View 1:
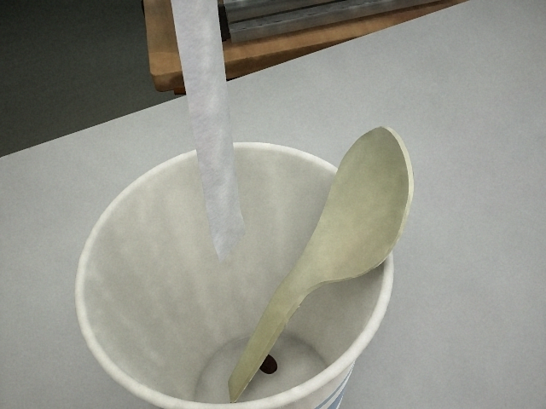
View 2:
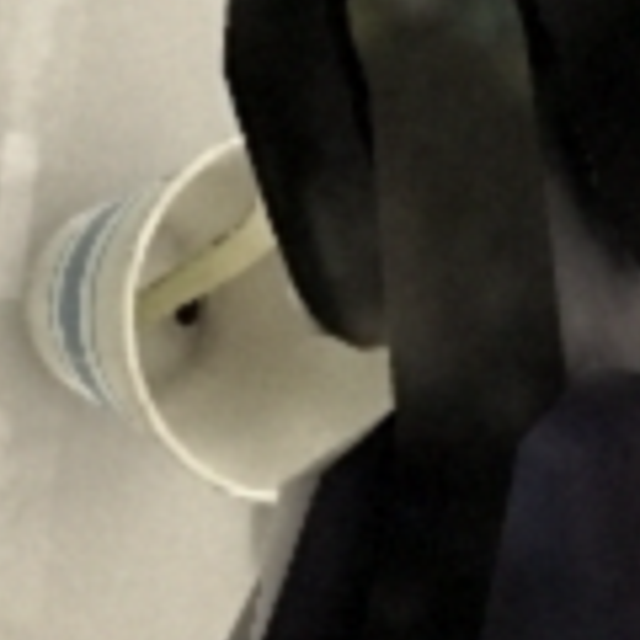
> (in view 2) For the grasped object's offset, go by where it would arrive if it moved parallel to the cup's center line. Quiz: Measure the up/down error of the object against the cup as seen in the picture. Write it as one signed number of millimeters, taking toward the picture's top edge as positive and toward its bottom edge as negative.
+0.9 mm
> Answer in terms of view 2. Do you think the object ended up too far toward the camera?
Yes
